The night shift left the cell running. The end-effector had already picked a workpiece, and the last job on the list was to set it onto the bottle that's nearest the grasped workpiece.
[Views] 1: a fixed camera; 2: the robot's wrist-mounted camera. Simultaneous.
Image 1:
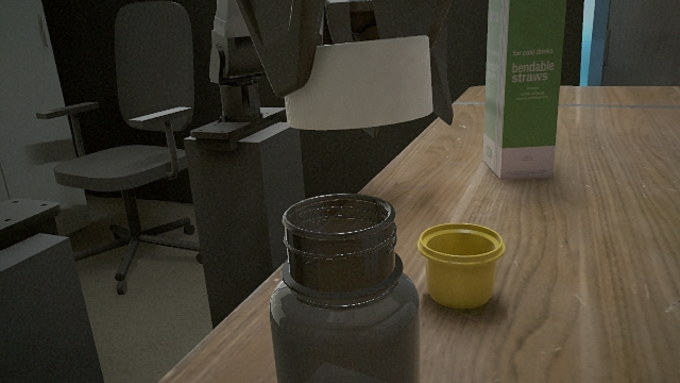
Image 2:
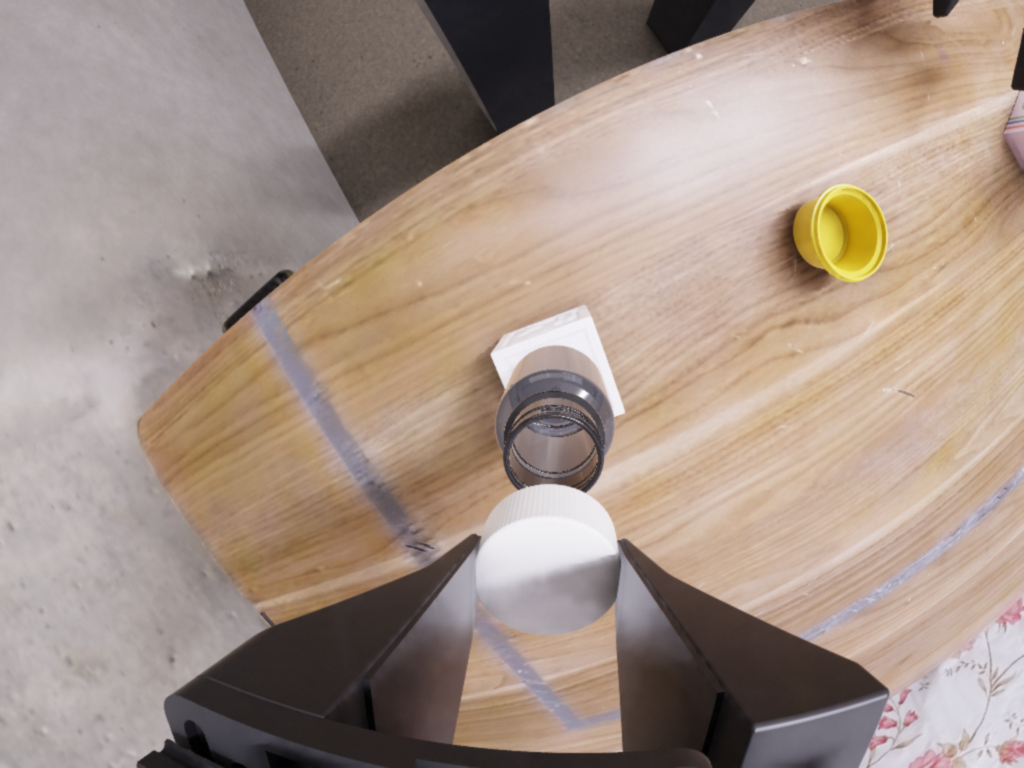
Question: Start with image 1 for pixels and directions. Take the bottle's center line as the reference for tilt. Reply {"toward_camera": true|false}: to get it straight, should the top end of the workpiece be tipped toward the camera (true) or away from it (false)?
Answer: {"toward_camera": true}
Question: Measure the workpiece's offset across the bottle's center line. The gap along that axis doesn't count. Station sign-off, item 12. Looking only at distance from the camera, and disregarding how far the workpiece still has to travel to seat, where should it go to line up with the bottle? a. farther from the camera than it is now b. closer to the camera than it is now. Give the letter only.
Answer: a
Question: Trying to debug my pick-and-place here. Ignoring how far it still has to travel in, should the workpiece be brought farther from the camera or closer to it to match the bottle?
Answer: Farther
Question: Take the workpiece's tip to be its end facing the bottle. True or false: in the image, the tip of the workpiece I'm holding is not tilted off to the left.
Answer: True
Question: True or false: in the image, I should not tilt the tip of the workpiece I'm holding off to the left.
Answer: False
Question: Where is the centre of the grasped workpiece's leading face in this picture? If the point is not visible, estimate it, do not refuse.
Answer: (359, 116)
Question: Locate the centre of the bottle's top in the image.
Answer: (338, 211)
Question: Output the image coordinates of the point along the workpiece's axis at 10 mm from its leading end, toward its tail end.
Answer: (356, 77)
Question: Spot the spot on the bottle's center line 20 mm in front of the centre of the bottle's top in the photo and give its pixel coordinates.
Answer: (334, 145)
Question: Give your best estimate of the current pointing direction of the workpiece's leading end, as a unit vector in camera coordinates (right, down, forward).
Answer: [0.10, 0.96, 0.27]
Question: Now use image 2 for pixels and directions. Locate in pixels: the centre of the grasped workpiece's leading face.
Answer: (548, 543)
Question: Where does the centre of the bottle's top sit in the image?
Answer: (553, 461)
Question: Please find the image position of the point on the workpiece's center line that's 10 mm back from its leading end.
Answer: (548, 563)
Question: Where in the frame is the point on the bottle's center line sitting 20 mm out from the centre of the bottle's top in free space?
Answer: (551, 491)
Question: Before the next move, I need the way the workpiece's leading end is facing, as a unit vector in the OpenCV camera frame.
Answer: [0.10, -0.20, 0.97]
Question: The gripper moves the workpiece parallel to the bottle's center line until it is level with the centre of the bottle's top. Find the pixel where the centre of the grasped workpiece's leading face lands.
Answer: (551, 492)
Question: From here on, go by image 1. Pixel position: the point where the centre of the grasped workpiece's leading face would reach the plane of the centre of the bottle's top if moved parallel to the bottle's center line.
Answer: (364, 222)
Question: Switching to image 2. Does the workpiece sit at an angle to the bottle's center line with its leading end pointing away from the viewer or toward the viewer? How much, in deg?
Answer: 4 degrees away
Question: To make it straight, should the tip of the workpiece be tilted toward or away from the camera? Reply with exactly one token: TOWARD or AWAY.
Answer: TOWARD
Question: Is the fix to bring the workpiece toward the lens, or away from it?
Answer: Toward the lens, 11.7 mm.
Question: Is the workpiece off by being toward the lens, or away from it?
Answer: Away from the lens, 11.7 mm.
